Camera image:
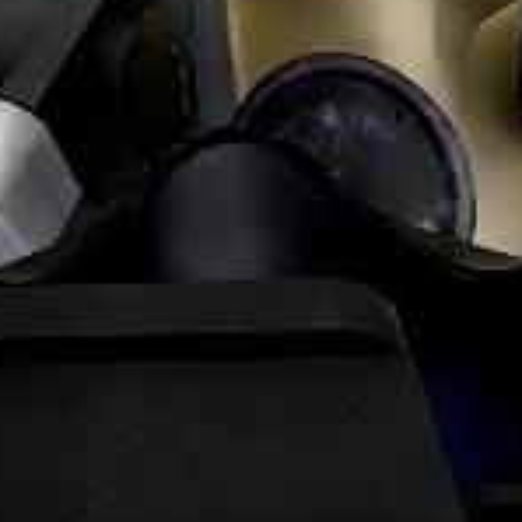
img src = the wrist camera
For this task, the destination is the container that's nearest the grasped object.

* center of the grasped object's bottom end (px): (241, 239)
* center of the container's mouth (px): (340, 180)
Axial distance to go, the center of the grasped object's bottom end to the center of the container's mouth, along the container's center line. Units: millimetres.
Unclear when looking along the axis: probably 0 to 18 mm. A look from the side would settle it.
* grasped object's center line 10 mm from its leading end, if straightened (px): (234, 249)
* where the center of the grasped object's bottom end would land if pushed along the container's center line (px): (247, 231)
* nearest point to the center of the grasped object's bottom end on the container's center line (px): (339, 186)
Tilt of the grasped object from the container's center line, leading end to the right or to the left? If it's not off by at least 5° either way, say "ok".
left
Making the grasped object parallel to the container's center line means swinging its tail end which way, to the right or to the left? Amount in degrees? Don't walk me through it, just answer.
13° left
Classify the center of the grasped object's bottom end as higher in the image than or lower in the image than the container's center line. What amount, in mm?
14 mm lower
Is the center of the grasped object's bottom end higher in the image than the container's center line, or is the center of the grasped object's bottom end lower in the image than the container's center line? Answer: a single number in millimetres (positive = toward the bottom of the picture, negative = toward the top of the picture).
14
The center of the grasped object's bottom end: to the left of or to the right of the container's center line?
left
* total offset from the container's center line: 31 mm
